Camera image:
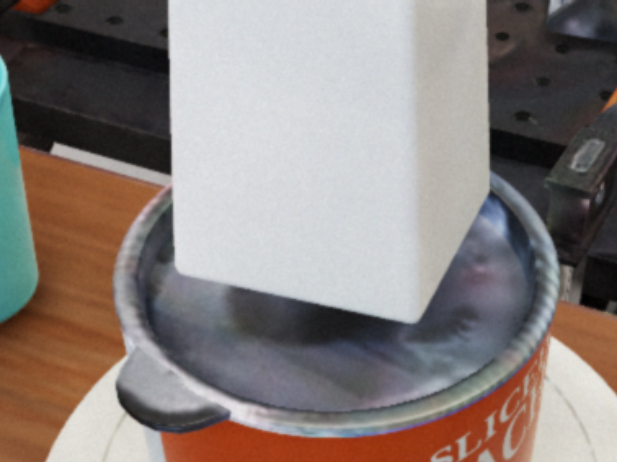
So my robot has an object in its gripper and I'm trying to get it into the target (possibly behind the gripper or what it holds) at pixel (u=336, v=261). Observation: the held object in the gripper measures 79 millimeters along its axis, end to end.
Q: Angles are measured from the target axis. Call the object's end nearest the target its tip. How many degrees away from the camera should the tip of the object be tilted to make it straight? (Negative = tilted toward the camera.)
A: 7°
